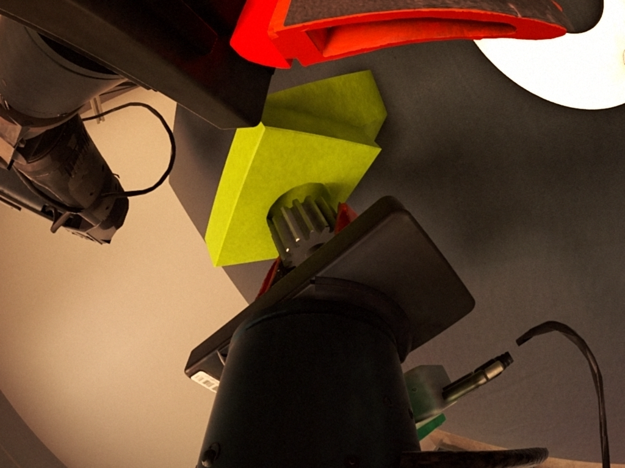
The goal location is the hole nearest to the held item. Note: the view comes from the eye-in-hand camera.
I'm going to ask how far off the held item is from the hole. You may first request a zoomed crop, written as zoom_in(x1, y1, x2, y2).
zoom_in(230, 150, 360, 280)
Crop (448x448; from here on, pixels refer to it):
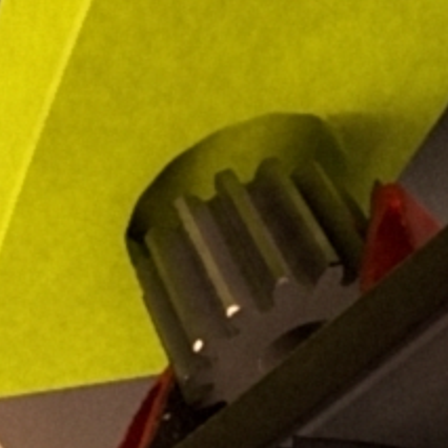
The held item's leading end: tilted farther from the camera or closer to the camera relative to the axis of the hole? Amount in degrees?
6 degrees farther
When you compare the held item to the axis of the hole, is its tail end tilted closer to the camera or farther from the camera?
Closer
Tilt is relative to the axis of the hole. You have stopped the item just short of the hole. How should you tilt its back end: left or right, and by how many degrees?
Right, 2°
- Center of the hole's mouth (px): (240, 205)
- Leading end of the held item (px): (245, 244)
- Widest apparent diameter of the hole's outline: 245 px
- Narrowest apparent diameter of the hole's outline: 138 px
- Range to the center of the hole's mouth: 17.8 cm
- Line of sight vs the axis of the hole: 56 degrees
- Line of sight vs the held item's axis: 52 degrees
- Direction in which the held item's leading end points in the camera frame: [-0.39, -0.73, 0.56]
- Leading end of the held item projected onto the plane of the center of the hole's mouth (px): (225, 211)
